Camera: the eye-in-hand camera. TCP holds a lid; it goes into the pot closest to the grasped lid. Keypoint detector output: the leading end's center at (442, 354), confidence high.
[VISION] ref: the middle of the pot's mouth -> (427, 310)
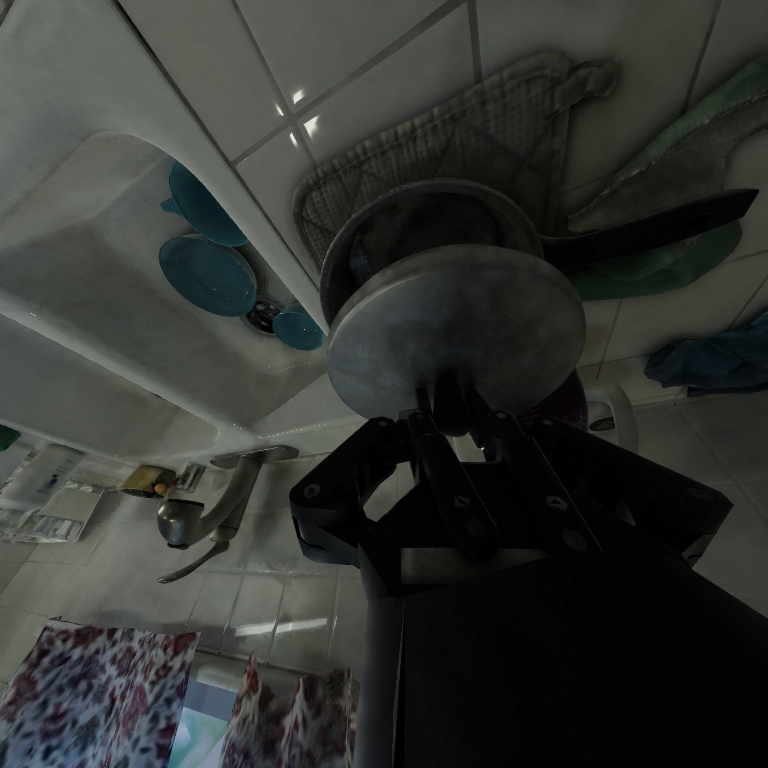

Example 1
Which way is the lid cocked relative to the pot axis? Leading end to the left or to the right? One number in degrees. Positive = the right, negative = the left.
-1
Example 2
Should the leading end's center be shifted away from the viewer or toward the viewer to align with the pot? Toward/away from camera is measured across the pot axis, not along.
toward
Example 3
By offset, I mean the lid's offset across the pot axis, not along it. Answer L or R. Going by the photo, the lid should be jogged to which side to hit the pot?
L
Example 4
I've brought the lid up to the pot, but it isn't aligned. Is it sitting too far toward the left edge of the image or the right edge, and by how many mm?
The right edge, 6.6 mm
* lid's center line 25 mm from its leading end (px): (446, 381)
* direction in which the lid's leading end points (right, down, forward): [0.02, -0.79, 0.61]
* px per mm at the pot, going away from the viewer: 1.1
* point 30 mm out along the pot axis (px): (430, 335)
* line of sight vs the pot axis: 36°
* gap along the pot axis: 40.1 mm
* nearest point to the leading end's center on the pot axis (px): (431, 345)
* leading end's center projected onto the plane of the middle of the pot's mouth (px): (437, 318)
